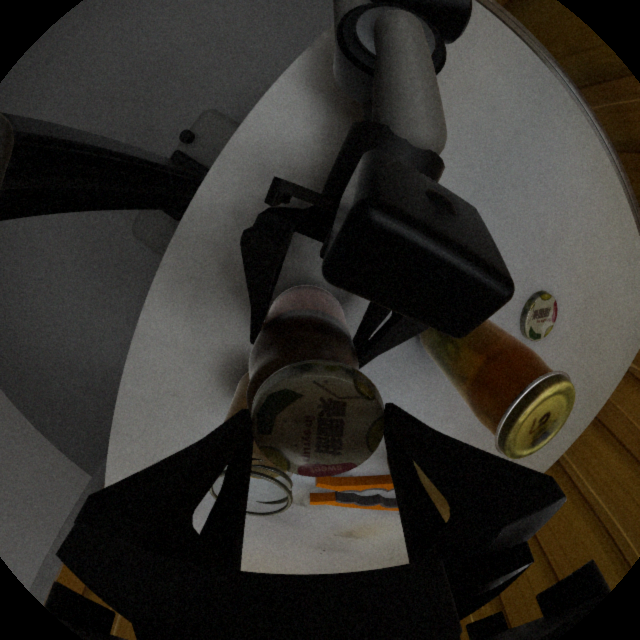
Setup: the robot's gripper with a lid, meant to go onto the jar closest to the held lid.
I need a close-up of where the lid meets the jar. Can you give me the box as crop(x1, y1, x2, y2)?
crop(220, 310, 460, 550)
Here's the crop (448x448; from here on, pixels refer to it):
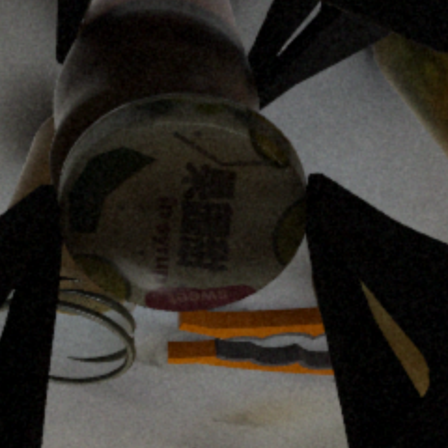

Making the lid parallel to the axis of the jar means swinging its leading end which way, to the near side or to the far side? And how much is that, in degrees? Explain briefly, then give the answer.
Leading end at (182, 204)
10 mm back along its center line: (183, 229)
If it were straight, that would be at (183, 233)
The difference has a component of 3.6 px to the near side
At about 3.17 px/mm, that's 3.6 / 3.17 = 1.1 mm
Its rear end leans asin(1.1 / 10) = 6° that way, so its leading end points to the far side
=> 6° to the near side
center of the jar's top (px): (152, 186)
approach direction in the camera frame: [-0.03, -0.35, 0.94]
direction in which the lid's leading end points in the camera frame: [-0.02, -0.24, 0.97]
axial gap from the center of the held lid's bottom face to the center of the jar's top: 6.2 mm
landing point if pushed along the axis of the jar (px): (182, 187)
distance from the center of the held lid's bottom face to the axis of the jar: 7.4 mm
